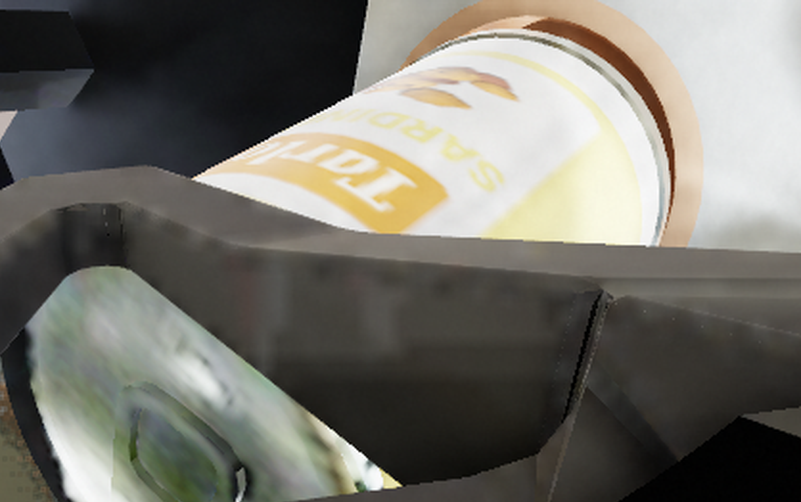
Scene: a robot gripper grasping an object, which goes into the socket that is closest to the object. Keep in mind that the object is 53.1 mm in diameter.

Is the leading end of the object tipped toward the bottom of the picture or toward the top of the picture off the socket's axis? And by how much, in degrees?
Up, 11 deg

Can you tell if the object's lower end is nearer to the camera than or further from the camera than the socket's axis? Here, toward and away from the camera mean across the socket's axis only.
Nearer

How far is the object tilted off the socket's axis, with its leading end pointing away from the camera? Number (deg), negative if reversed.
3

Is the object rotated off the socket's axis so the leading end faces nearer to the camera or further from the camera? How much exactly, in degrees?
Further, 3 deg

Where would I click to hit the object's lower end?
[500, 192]

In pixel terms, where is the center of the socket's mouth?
[510, 183]

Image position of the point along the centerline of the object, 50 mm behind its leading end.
[347, 318]

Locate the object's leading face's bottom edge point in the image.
[551, 328]

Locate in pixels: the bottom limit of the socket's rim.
[549, 329]

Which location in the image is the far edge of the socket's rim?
[390, 221]

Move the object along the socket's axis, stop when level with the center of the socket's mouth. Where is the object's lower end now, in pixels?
[531, 182]

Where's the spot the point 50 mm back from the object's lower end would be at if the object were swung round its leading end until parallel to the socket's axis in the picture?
[309, 253]
